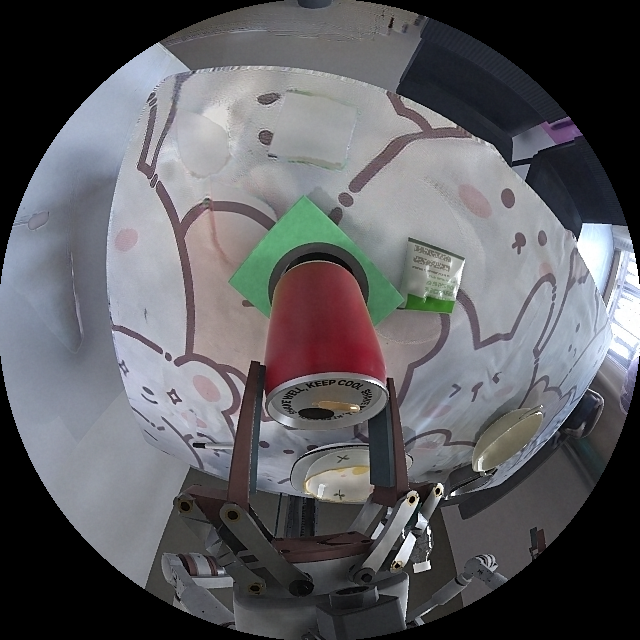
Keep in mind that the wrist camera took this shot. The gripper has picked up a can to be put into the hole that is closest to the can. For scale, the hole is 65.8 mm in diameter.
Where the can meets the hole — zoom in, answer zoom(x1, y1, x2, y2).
zoom(190, 170, 510, 490)
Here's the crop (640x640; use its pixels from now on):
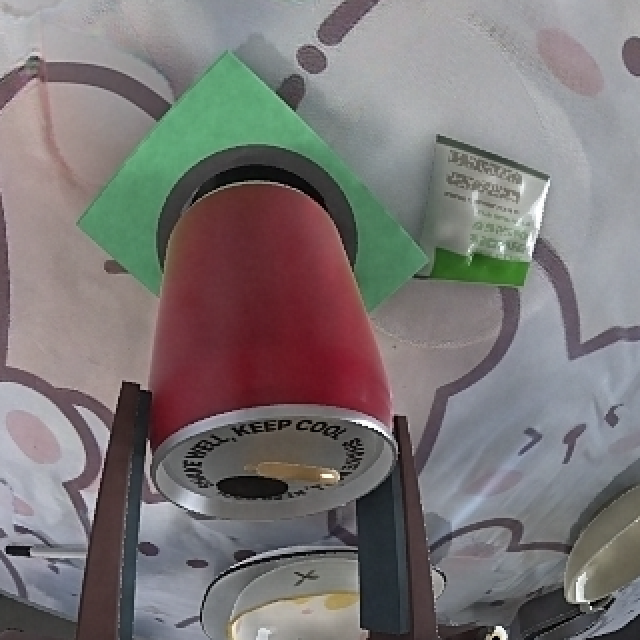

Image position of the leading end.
(253, 255)

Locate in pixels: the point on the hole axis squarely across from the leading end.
(255, 255)

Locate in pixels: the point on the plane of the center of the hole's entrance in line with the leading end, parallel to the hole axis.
(254, 246)

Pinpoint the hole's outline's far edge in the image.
(248, 320)

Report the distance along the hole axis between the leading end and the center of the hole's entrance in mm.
Hard to tell from this far: about 0 to 15 mm. A closer look would settle it.

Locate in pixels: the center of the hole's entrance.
(256, 247)

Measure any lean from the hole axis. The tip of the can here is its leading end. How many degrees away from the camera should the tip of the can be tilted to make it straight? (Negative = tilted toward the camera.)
18°

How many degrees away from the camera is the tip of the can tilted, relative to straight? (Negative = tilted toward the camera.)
-18°

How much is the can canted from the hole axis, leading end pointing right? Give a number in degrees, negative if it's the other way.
-7

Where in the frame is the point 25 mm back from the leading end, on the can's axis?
(258, 300)

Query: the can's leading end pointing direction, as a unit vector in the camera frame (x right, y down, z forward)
[-0.07, -0.67, 0.74]
